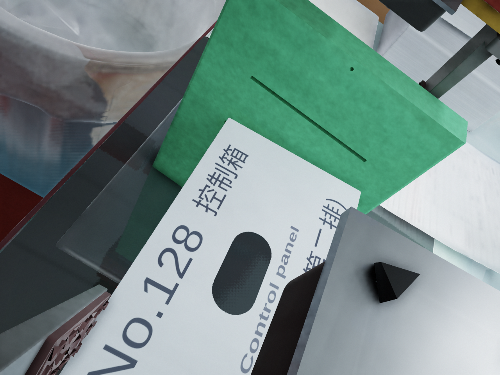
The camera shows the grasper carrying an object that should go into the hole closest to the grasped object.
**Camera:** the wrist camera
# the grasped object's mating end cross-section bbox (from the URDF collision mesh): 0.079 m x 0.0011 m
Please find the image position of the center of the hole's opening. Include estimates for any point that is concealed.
x=309, y=119

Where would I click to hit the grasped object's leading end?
x=295, y=155

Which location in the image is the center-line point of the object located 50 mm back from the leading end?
x=264, y=227

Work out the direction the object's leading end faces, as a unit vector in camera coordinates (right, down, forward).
[0.35, -0.68, 0.64]

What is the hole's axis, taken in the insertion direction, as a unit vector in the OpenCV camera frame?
[0.40, -0.64, 0.66]

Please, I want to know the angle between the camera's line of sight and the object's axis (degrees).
43°

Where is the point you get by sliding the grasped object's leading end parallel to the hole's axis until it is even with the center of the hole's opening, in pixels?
x=311, y=125

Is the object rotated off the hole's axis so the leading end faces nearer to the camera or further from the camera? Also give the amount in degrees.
nearer, 1°

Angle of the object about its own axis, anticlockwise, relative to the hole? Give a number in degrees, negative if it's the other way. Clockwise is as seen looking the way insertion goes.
5

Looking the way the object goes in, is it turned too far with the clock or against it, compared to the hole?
Against it

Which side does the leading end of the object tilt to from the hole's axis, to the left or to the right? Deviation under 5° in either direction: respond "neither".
neither

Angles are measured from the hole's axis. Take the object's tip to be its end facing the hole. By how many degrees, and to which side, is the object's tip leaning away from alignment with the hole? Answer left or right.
4 degrees, left

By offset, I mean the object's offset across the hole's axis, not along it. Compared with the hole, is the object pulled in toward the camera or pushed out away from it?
Pushed out

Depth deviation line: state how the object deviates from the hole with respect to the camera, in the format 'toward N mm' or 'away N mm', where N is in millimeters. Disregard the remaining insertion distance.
away 3.0 mm
